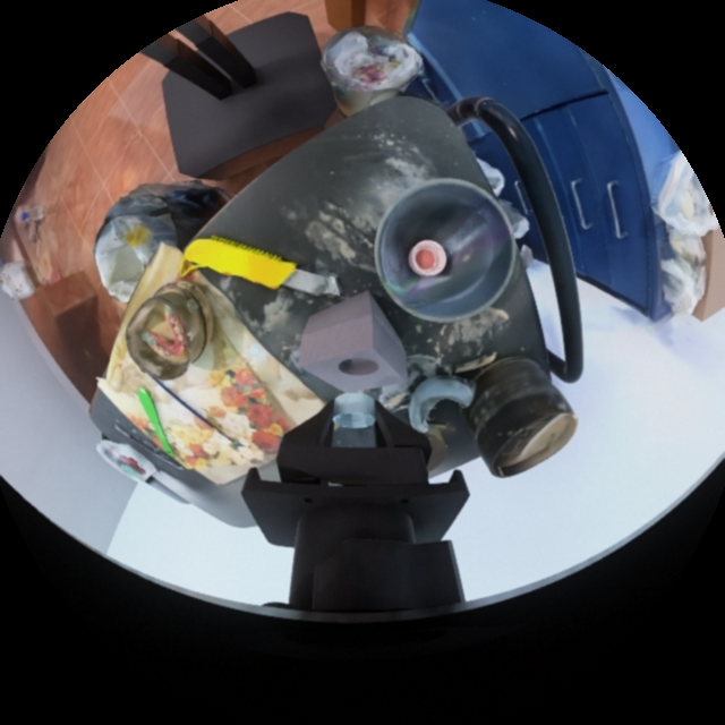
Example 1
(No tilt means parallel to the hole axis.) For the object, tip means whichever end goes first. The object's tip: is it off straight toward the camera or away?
Away, by 9°.

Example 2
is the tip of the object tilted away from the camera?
yes

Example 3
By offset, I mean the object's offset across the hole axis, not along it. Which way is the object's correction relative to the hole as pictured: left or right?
Right

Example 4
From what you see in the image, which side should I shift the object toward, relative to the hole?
The right
